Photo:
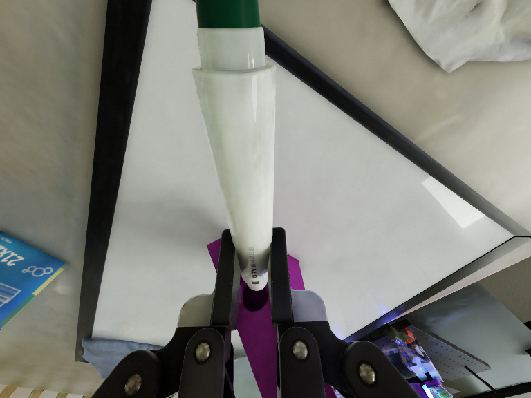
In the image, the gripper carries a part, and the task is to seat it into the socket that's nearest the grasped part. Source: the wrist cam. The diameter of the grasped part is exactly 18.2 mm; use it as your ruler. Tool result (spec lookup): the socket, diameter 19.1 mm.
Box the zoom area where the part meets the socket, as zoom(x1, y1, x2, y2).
zoom(200, 220, 320, 340)
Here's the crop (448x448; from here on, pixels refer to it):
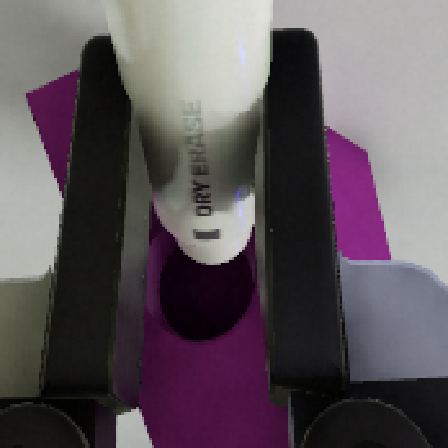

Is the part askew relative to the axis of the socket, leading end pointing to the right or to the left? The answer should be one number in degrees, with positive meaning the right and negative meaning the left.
1

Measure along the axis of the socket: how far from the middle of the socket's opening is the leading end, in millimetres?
Can't tell exactly from nearly end-on: roughly 0 to 7 mm. A side view would settle it.

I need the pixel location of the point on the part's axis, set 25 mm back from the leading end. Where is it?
(206, 156)

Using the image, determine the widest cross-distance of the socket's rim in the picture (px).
129

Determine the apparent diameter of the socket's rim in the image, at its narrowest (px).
114

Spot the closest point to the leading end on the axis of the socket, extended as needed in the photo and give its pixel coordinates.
(198, 273)

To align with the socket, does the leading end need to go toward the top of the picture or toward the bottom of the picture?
down

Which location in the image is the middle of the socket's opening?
(198, 274)

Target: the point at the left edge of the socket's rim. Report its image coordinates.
(141, 274)

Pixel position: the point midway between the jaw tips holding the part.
(200, 70)

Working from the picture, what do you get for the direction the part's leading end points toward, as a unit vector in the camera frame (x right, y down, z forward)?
[0.01, 0.71, 0.70]

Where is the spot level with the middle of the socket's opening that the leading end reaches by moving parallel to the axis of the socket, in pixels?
(213, 227)

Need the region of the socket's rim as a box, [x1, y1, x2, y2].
[141, 213, 255, 341]

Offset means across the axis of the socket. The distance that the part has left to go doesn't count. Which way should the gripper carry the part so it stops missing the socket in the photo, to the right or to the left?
It should carry it to the left.

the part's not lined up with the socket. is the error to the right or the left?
to the right

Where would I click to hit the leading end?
(213, 225)

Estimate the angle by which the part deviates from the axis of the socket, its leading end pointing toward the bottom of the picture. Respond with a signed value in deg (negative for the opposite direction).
13

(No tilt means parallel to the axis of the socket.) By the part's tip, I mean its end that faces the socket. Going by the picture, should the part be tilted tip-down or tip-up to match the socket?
tip-up
